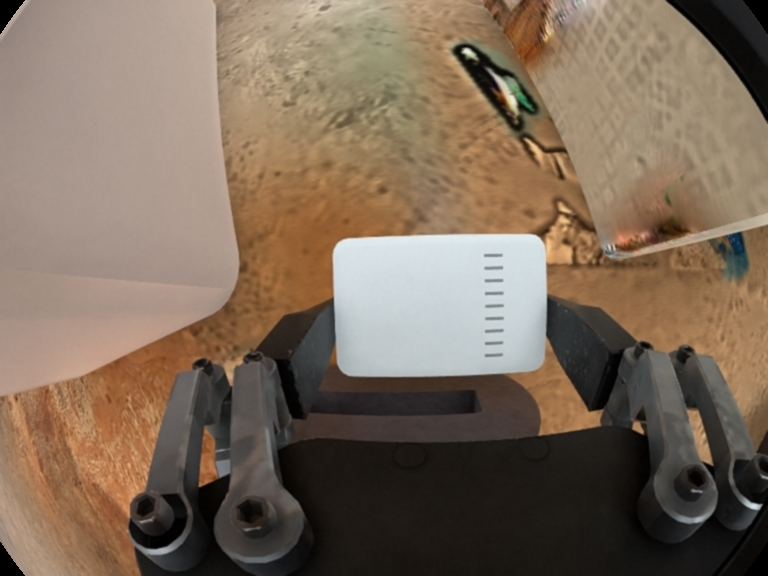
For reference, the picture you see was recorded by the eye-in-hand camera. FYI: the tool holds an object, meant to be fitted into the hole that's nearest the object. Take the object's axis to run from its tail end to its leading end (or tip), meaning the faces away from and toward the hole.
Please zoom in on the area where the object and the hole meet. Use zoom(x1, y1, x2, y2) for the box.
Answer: zoom(300, 116, 760, 576)
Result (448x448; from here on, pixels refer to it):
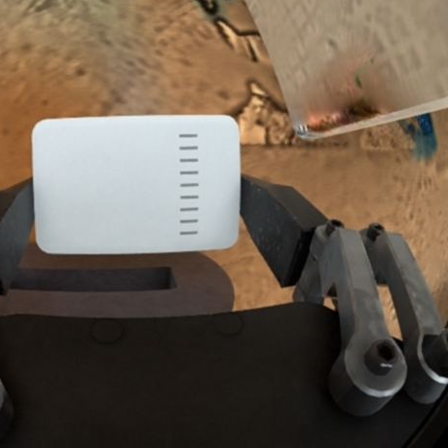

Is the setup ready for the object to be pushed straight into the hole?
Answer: Not yet. Tilt the object's tail end 4° towards the camera, pivoting on its leading end. Shift the object 23.5 mm left and 8.4 mm away from the camera. Then slide it straight in.

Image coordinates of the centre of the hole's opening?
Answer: (84,279)

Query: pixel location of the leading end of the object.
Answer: (137,247)

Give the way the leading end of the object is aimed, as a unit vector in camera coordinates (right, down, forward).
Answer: [0.03, 1.00, 0.03]

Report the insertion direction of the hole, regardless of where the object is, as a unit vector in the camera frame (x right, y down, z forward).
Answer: [0.06, 0.99, 0.10]

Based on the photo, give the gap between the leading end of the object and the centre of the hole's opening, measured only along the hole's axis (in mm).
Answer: 18.2

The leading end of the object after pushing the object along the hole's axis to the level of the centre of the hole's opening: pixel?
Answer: (137,286)
